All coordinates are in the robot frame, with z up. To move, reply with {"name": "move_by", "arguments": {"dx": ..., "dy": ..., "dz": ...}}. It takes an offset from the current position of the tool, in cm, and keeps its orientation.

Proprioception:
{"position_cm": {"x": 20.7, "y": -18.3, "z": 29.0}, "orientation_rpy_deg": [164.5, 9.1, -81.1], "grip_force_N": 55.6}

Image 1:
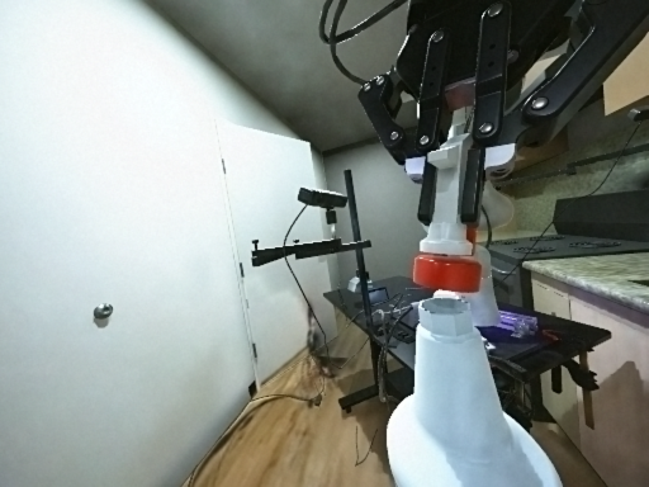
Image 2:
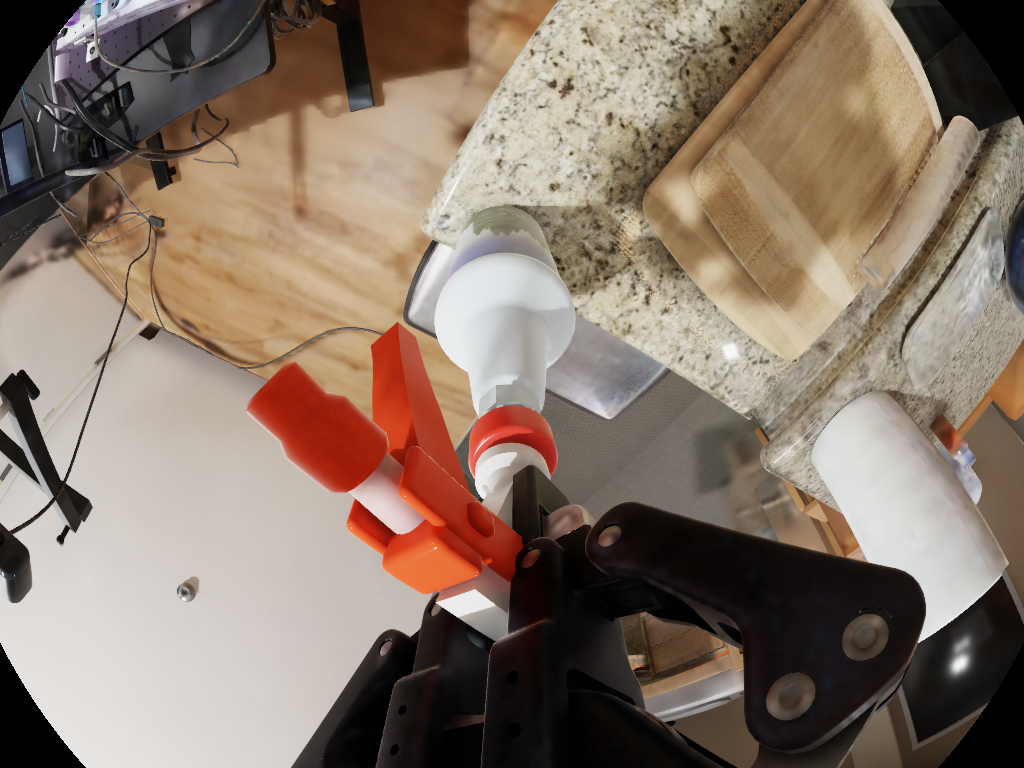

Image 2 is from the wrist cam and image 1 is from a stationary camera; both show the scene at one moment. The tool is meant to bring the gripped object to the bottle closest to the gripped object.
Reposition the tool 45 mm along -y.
{"name": "move_by", "arguments": {"dx": 0.0, "dy": -4.5, "dz": 0.0}}
